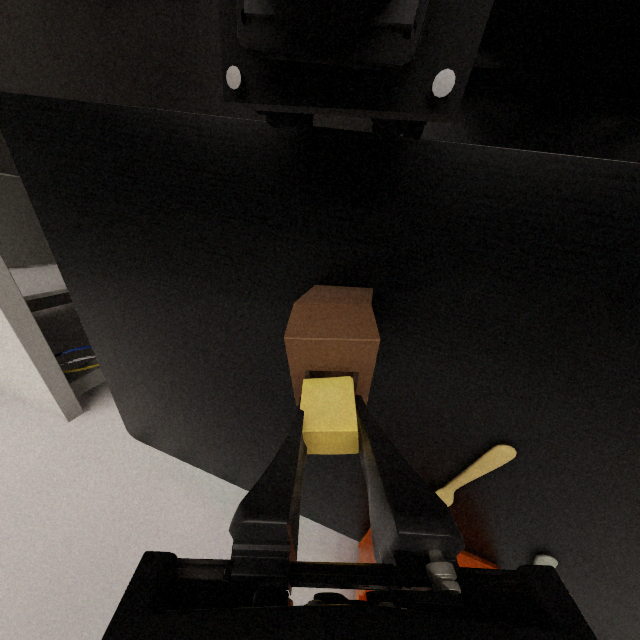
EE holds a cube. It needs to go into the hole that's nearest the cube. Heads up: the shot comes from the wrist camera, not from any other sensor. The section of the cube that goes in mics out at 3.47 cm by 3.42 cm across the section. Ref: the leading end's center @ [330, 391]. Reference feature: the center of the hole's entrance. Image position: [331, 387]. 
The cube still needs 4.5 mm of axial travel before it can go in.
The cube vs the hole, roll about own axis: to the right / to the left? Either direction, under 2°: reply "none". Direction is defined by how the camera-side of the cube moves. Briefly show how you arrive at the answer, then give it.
Across its leading end, its midline runs from [307, 392] to [353, 389]
Matched to the hole, that would run from [306, 390] to [353, 391]
So it's rolled about 7° to the left
Answer: Left
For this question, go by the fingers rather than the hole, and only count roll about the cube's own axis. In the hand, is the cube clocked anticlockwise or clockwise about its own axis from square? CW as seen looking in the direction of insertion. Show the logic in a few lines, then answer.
Across its leading end, its midline runs from [307, 392] to [353, 389]
Square in the fingers, that would run from [306, 390] to [353, 391]
So it's rolled about 8° anticlockwise
Answer: Anticlockwise
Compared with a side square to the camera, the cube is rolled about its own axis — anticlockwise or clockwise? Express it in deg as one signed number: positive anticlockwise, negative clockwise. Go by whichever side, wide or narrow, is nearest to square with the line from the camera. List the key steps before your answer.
Across its leading end, its midline runs from [307, 392] to [353, 389]
Square to the camera, that would run from [306, 391] to [353, 391]
So it's rolled about 6° anticlockwise
Answer: 6
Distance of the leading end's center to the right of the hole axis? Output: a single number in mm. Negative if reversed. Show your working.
Leading end at [330, 391], hole at [331, 387]
Gap along the axis ≈ 4.5 mm
Pushed straight in, it lands at [330, 385]
Its miss has a component of 0.7 px to the left
Scale that way ≈ 1.33 px/mm
Offset = 0.7 / 1.33 = 0.5 mm
Answer: -0.5
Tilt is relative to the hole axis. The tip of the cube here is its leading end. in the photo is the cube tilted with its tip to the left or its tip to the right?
left
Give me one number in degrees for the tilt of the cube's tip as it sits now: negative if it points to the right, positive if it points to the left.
+2°
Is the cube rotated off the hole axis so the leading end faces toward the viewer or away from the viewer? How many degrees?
Toward, 1°
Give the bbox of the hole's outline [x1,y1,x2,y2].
[304, 370, 359, 401]
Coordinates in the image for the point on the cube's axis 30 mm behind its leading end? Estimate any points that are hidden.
[330, 434]
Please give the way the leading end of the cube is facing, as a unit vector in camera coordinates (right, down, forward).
[0.03, -0.62, 0.79]
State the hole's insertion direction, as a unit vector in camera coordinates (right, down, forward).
[0.06, -0.61, 0.79]
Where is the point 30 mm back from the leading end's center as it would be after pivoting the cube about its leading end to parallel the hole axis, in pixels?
[329, 434]
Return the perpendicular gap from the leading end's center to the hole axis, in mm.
1.7 mm
